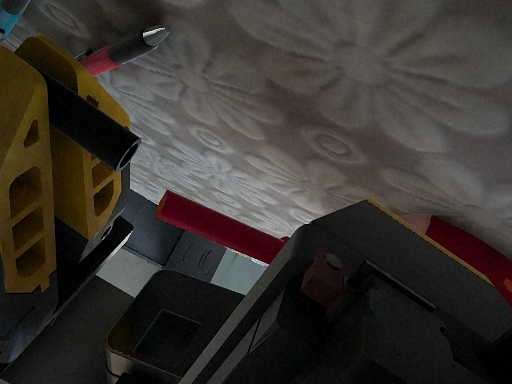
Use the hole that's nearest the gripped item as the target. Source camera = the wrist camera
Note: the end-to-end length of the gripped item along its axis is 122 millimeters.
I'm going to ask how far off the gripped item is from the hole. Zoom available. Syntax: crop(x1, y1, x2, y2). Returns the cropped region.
crop(80, 70, 290, 280)
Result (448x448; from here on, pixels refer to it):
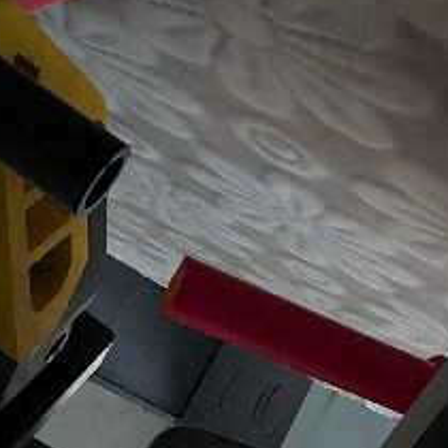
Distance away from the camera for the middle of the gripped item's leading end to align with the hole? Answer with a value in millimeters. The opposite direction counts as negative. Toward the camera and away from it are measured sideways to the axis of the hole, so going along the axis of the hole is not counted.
+1.4
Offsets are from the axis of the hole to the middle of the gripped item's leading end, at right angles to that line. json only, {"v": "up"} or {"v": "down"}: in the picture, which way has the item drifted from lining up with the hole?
{"v": "down"}
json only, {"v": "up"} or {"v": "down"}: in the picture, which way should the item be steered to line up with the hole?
{"v": "up"}
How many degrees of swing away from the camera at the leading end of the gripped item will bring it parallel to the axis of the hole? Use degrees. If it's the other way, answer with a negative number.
+16
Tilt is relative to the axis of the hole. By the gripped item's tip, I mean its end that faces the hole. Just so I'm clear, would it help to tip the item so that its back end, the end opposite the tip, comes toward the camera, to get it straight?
Yes
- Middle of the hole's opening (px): (104, 182)
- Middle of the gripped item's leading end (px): (174, 284)
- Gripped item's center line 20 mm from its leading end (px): (322, 347)
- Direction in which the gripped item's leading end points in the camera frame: [-0.86, -0.40, -0.33]
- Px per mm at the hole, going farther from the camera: 1.8
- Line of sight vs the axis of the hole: 78 degrees
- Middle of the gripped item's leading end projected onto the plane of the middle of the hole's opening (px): (76, 216)
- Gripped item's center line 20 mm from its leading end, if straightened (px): (312, 382)
